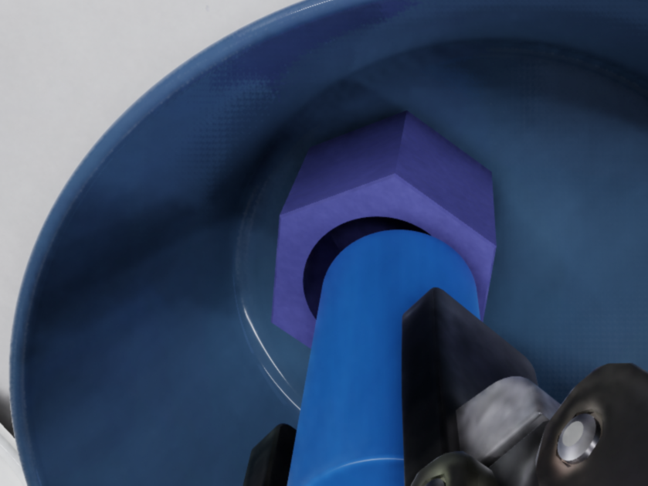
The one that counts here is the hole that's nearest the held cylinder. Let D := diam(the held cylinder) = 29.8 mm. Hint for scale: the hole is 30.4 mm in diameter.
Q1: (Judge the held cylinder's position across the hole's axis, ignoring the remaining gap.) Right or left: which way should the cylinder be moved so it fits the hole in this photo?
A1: left
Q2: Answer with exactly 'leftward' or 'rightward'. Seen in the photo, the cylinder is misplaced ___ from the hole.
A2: rightward
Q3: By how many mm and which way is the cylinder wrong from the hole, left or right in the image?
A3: 3.9 mm right
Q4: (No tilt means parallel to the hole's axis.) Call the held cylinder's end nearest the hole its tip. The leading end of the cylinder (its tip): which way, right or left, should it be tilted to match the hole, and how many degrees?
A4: Right, 3.4°
